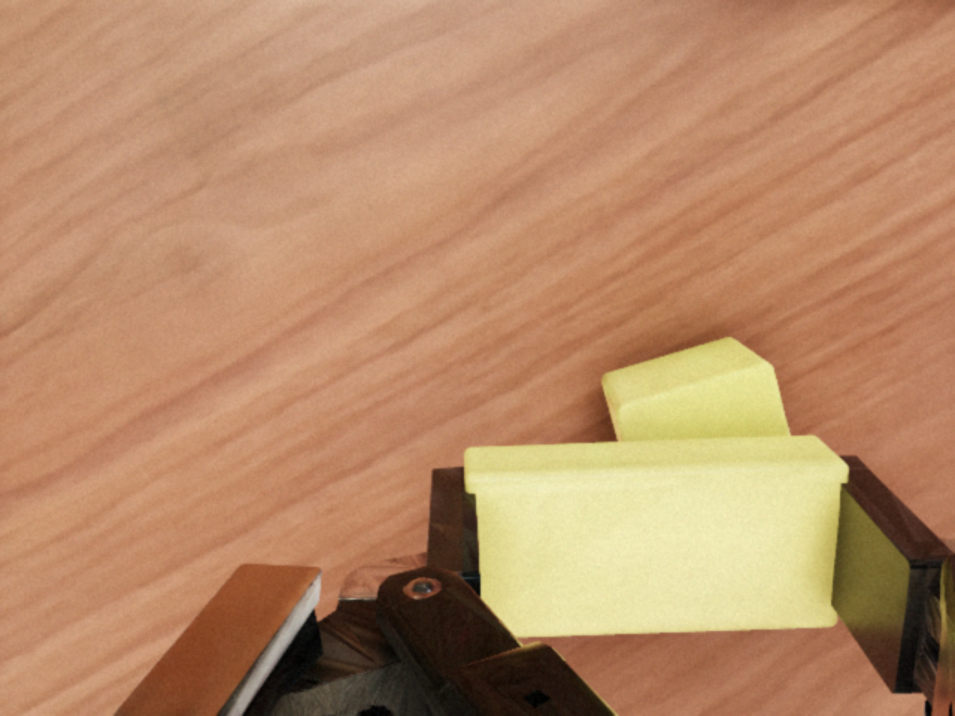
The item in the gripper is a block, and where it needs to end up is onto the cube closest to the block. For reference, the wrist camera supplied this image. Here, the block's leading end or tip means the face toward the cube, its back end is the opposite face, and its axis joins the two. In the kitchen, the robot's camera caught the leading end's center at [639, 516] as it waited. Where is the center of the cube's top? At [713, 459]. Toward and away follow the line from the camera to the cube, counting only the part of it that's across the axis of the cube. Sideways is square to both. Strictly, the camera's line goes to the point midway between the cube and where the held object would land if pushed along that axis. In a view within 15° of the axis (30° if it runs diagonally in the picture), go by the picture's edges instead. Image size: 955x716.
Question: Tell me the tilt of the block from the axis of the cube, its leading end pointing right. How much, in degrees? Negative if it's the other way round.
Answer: -1
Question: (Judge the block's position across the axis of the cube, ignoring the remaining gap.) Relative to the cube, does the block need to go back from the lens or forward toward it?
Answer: Forward toward the lens, 1 mm.
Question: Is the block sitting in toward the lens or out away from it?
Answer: out
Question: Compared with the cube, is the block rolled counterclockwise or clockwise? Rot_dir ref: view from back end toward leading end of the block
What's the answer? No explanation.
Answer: clockwise
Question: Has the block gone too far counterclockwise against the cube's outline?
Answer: No
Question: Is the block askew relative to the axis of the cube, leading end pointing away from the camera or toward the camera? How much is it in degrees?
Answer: toward, 5 degrees
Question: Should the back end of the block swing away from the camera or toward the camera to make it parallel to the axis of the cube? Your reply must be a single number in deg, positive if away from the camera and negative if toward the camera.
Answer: -5
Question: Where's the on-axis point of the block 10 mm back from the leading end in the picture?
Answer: [650, 541]
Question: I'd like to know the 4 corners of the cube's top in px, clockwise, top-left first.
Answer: [610, 407], [773, 358], [814, 512], [655, 556]
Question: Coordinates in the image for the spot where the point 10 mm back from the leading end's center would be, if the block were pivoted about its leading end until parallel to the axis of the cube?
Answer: [646, 537]
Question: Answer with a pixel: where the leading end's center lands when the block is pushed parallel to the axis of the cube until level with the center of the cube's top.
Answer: [635, 504]
